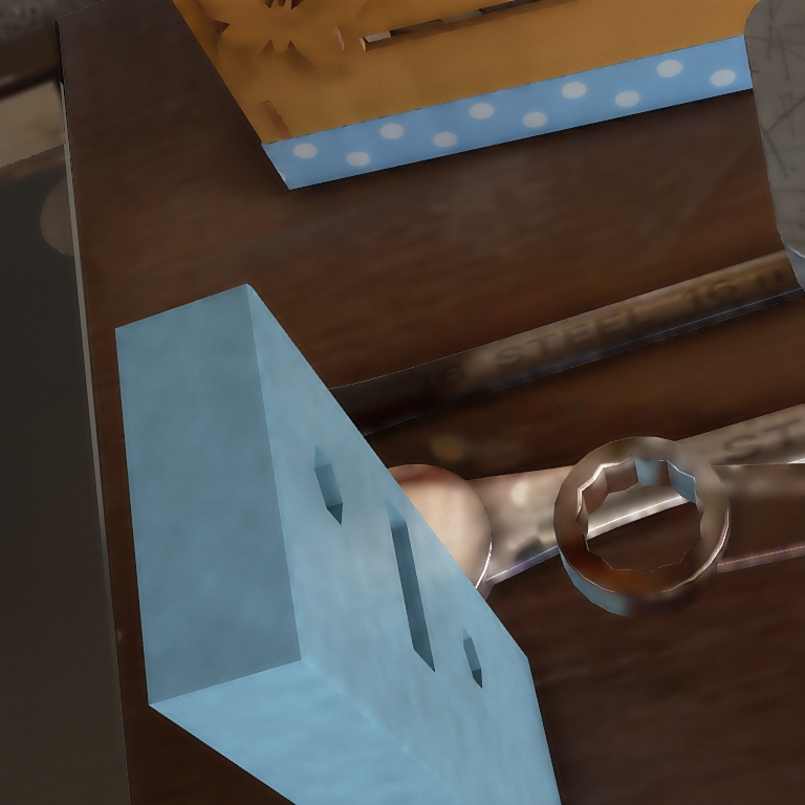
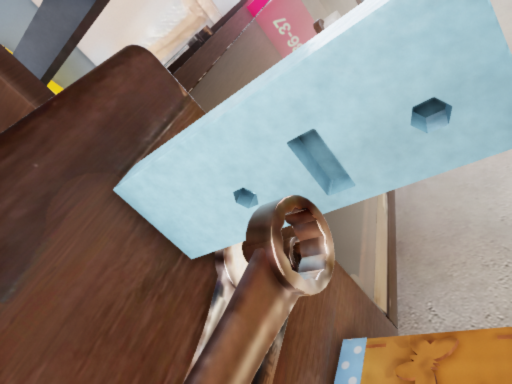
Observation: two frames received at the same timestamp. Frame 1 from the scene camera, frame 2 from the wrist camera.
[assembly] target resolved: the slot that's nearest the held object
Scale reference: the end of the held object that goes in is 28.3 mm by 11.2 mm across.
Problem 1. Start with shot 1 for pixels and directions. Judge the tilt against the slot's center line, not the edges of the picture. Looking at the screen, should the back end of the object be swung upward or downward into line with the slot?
upward
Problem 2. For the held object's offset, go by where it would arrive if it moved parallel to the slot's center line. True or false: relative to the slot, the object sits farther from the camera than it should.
True
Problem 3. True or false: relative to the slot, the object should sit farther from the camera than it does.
False
